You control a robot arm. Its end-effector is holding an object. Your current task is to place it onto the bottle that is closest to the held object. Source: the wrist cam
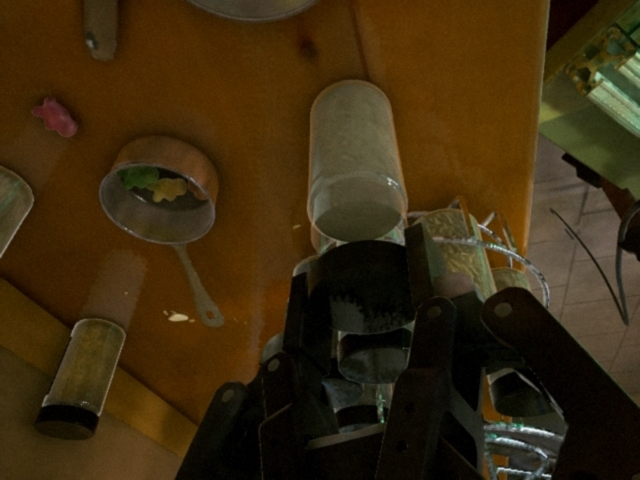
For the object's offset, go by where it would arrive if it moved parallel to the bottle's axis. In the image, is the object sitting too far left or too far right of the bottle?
Right
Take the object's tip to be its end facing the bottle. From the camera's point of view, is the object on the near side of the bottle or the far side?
The far side.
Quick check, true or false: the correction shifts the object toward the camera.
True
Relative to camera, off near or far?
Far
